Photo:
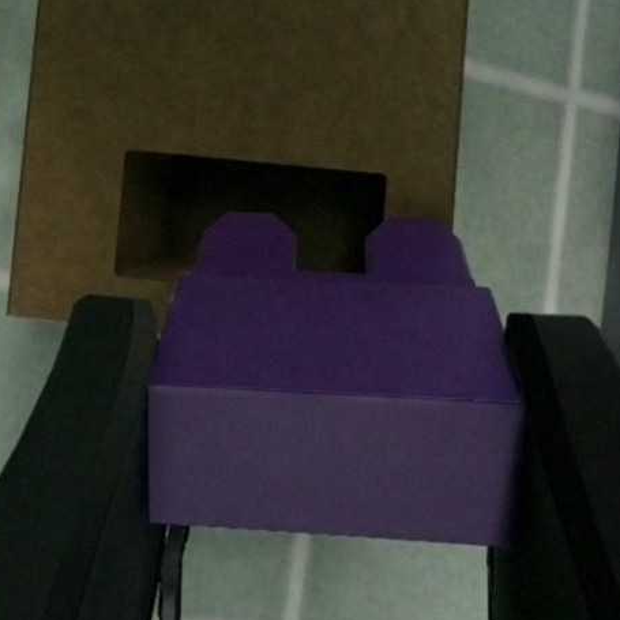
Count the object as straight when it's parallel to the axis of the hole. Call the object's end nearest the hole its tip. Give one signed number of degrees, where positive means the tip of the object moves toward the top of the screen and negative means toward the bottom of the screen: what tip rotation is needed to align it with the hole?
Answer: -16
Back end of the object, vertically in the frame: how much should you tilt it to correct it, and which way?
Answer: 16°, up
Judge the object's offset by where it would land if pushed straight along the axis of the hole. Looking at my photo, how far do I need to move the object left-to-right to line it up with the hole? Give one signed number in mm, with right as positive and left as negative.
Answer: -9.3 mm
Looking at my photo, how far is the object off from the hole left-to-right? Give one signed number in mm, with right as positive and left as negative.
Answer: +9.3 mm
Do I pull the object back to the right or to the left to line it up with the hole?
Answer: left
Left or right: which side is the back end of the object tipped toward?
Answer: Right
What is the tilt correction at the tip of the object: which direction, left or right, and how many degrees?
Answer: Right, 4°
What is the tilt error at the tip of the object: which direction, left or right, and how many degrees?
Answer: Left, 4°
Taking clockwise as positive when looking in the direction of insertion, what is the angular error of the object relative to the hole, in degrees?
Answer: -3°
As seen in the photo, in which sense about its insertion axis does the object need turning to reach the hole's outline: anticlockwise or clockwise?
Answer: clockwise
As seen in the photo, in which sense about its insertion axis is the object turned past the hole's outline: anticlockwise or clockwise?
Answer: anticlockwise
